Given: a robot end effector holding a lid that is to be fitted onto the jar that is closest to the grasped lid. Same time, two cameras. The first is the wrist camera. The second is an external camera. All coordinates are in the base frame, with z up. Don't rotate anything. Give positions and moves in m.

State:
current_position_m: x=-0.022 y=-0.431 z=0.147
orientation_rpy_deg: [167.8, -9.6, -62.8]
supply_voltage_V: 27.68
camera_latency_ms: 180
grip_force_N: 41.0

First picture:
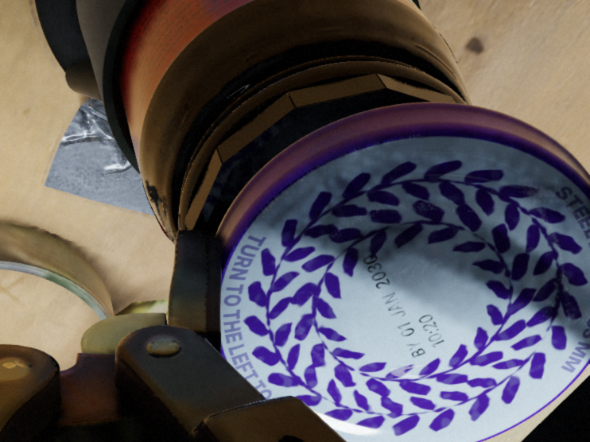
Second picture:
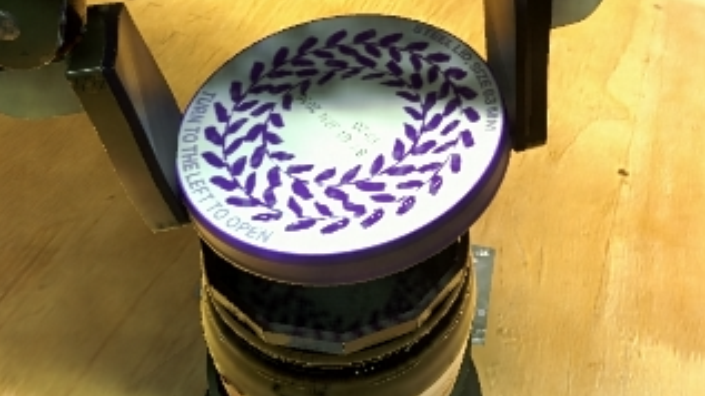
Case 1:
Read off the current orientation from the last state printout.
[167.8, -9.6, -62.8]
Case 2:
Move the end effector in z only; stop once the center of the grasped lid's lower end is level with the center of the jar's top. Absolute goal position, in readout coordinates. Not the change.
x=-0.022 y=-0.431 z=0.127
